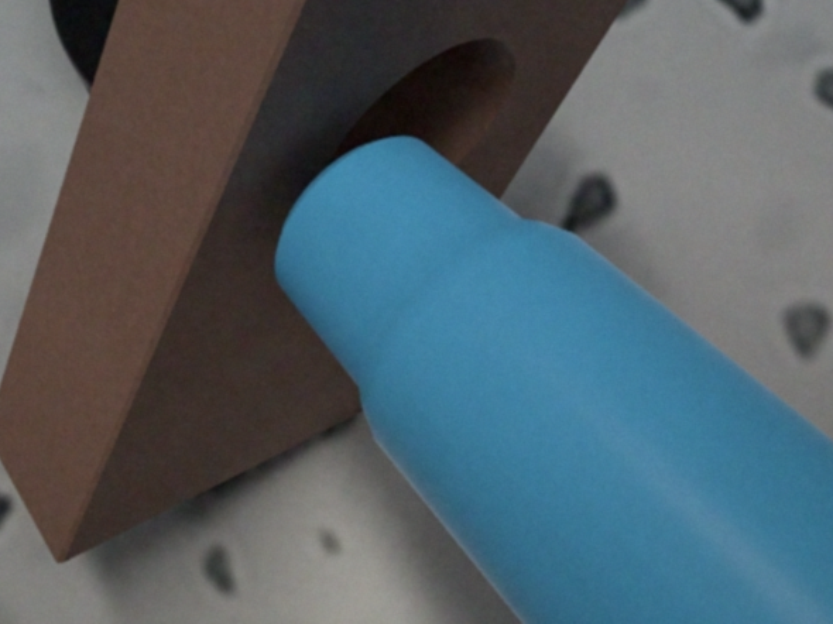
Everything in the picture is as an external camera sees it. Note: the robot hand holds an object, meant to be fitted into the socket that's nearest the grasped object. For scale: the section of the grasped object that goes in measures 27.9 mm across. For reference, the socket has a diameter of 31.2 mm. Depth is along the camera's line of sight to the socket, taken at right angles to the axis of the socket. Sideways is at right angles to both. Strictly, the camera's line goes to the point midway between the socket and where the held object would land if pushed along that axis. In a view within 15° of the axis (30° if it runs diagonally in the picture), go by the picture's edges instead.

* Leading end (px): (349, 211)
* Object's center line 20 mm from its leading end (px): (470, 331)
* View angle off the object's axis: 59°
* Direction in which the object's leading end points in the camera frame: [-0.58, -0.54, 0.61]
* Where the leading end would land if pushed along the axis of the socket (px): (318, 175)
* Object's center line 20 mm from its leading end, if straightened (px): (466, 347)
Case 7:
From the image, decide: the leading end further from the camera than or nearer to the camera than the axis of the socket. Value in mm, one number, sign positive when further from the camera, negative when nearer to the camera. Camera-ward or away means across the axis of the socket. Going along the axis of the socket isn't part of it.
-11.3
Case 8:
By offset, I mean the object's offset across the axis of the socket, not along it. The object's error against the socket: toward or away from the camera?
Toward
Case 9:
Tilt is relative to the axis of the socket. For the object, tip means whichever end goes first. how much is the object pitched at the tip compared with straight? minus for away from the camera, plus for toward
-7°
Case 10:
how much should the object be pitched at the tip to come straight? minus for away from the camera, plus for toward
+7°
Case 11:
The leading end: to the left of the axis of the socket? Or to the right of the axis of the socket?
Left
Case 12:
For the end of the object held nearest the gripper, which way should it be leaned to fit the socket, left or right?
left
